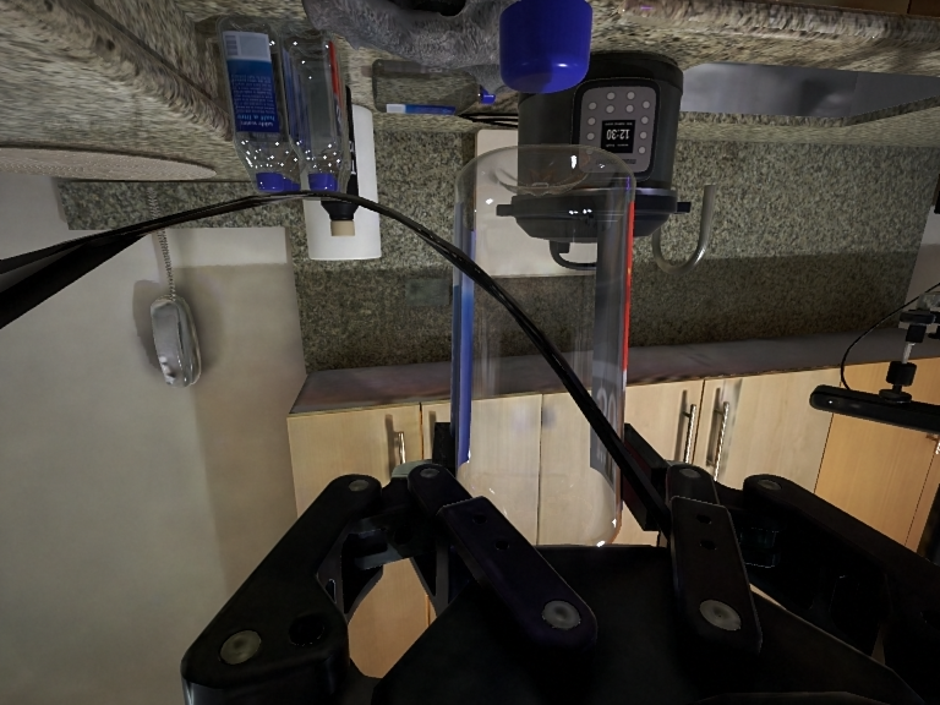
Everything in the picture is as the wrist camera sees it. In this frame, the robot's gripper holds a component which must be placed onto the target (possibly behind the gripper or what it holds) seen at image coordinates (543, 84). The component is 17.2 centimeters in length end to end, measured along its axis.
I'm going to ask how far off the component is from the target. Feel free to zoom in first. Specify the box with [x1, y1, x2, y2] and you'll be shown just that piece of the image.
[250, 0, 760, 510]
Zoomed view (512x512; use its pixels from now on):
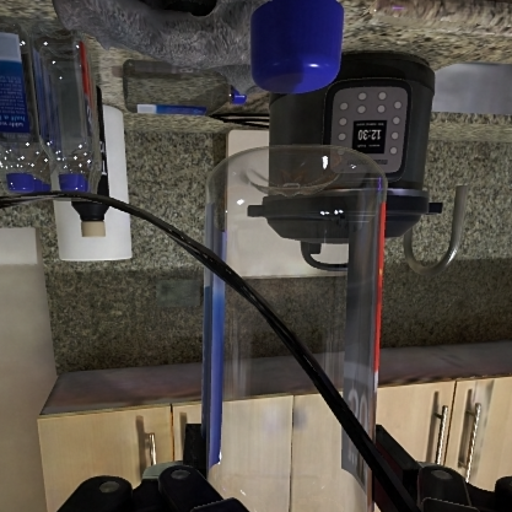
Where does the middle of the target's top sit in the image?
x=294, y=84
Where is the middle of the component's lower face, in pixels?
x=291, y=170
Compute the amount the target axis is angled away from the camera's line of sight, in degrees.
74
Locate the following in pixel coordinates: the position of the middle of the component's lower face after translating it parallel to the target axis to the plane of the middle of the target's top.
x=294, y=83
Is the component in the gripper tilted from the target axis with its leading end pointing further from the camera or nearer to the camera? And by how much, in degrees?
13° further
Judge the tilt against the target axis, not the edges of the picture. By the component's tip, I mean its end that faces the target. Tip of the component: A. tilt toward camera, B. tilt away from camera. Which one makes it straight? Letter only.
A
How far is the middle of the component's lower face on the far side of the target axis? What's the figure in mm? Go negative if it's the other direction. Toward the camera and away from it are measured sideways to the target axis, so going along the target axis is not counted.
-1
